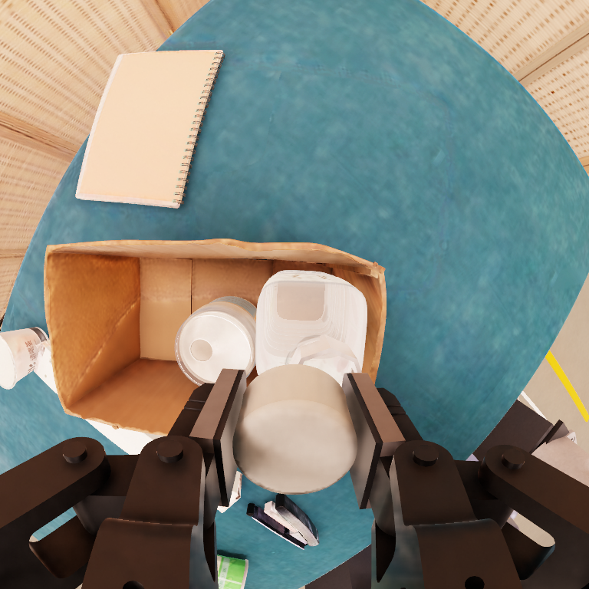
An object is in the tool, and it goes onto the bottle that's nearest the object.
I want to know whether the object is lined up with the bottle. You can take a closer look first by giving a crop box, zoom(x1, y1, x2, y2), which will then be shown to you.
zoom(200, 280, 420, 500)
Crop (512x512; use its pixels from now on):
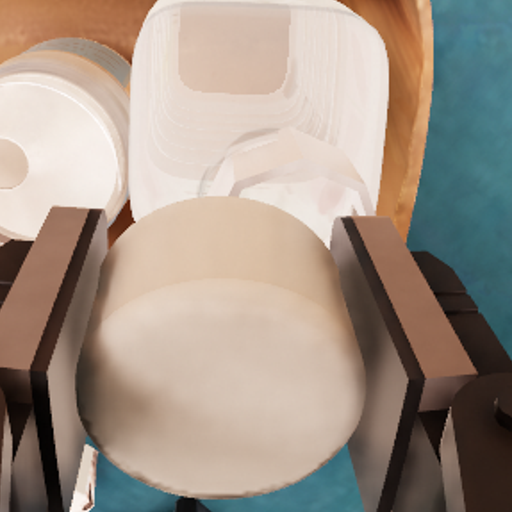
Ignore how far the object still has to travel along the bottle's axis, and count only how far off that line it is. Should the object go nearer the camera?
Yes
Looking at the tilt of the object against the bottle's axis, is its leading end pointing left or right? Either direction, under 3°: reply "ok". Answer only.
ok
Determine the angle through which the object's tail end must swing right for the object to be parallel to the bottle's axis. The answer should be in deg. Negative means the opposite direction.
1
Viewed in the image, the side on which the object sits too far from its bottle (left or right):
Left
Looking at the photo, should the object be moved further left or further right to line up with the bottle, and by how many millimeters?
Further right, 11.6 mm
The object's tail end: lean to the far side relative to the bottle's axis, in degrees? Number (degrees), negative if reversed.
4
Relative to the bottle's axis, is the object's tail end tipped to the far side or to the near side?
Far side
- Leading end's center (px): (218, 305)
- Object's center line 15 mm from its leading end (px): (220, 376)
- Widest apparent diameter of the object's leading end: 247 px
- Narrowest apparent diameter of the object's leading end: 202 px
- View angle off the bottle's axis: 25°
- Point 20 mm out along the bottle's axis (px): (314, 312)
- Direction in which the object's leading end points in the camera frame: [-0.01, -0.20, 0.98]
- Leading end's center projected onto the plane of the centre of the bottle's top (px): (217, 266)
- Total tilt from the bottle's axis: 4°
